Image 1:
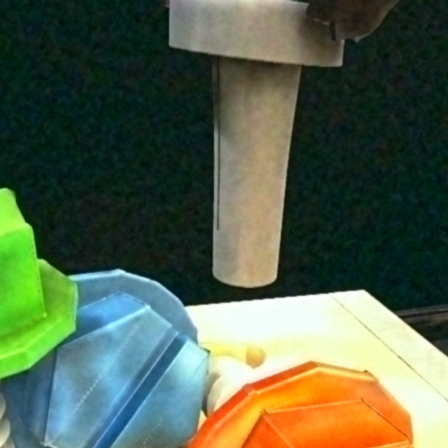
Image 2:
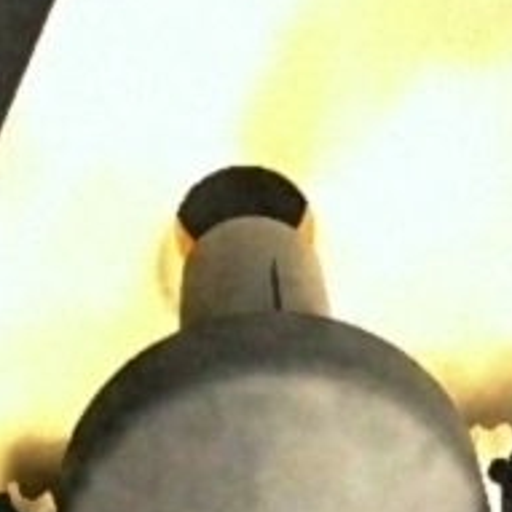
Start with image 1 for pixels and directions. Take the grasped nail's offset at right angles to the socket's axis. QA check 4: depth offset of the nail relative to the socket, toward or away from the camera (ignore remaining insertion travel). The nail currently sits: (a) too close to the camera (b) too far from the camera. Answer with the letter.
b
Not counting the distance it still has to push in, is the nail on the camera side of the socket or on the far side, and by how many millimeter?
On the far side, 1.5 mm.
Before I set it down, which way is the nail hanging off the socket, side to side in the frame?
Right
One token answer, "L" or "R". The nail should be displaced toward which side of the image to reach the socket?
L
